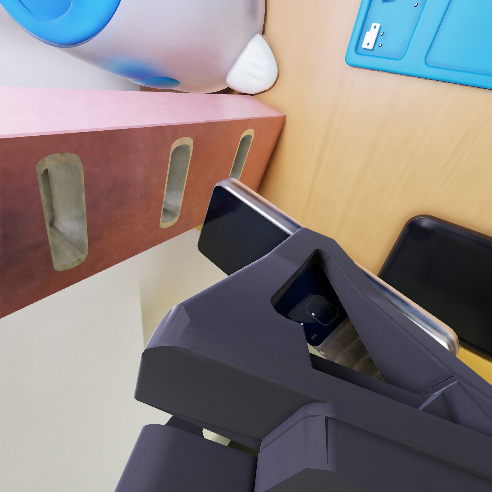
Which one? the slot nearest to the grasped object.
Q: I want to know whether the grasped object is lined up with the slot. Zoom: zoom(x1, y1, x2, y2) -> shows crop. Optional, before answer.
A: zoom(70, 70, 360, 360)
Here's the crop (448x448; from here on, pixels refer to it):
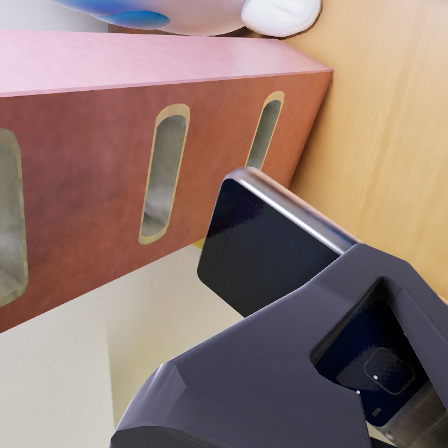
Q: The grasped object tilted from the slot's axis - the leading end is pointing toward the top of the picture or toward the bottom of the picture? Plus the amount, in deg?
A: Up, 1°
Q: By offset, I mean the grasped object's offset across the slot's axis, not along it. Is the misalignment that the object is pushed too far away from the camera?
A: No
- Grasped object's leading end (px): (214, 220)
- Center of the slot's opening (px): (162, 181)
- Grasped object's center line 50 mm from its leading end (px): (342, 318)
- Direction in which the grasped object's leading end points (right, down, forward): [-0.76, -0.59, 0.29]
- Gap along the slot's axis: 25.3 mm
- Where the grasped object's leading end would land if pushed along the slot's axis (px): (159, 179)
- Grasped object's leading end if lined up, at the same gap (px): (217, 221)
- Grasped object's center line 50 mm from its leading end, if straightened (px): (343, 316)
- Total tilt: 1°
